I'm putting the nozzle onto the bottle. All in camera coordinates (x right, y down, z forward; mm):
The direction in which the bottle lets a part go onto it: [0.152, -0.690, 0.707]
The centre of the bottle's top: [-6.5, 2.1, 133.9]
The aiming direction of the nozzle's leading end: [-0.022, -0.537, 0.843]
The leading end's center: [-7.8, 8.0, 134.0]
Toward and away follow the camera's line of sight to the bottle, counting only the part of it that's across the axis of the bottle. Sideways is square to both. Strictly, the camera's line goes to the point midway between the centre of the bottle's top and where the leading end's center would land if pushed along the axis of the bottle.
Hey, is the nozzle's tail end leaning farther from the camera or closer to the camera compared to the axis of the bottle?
Closer

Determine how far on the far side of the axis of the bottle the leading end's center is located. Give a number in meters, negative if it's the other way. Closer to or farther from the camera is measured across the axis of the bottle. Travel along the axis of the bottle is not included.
0.0044

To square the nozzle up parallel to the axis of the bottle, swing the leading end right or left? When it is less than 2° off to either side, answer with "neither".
Right
